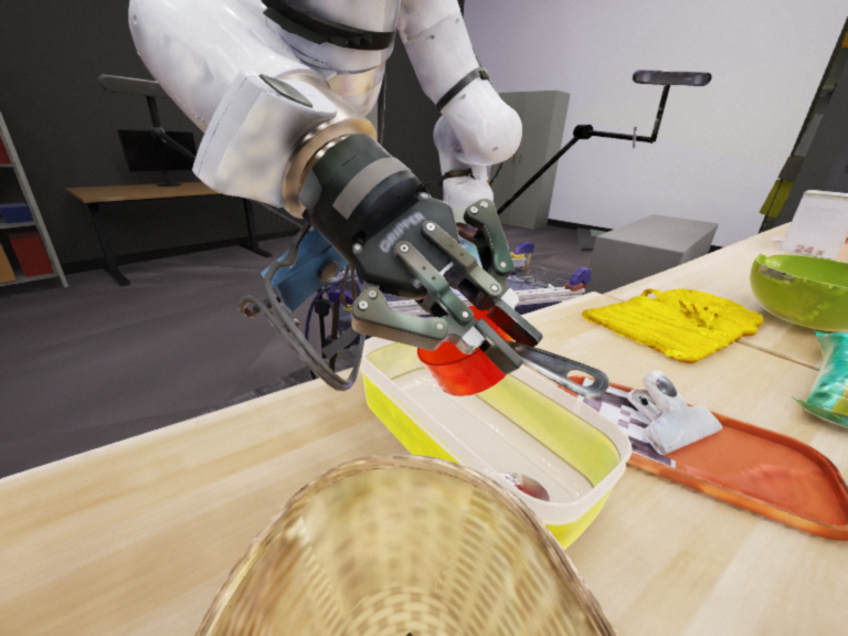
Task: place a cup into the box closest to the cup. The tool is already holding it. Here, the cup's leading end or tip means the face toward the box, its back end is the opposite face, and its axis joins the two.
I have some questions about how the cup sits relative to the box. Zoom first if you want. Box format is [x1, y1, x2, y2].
[300, 166, 770, 636]
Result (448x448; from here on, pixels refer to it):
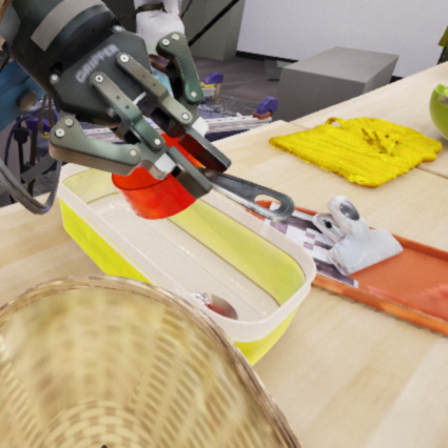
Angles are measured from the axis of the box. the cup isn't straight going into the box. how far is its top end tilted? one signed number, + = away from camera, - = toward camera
-9.6°
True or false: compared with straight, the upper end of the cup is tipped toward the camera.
True
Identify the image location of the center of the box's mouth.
(165, 208)
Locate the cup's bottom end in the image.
(167, 189)
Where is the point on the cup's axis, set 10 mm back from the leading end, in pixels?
(163, 181)
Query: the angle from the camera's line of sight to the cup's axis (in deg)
54.7°
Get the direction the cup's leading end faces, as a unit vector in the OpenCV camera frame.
[0.47, 0.77, 0.43]
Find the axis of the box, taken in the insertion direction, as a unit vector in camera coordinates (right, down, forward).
[-0.04, 0.90, 0.43]
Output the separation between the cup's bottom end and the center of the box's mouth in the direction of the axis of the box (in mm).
20 mm
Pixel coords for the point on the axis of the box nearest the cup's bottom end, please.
(167, 189)
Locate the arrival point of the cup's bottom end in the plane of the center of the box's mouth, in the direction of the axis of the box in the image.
(165, 209)
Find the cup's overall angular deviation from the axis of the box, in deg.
30.4°
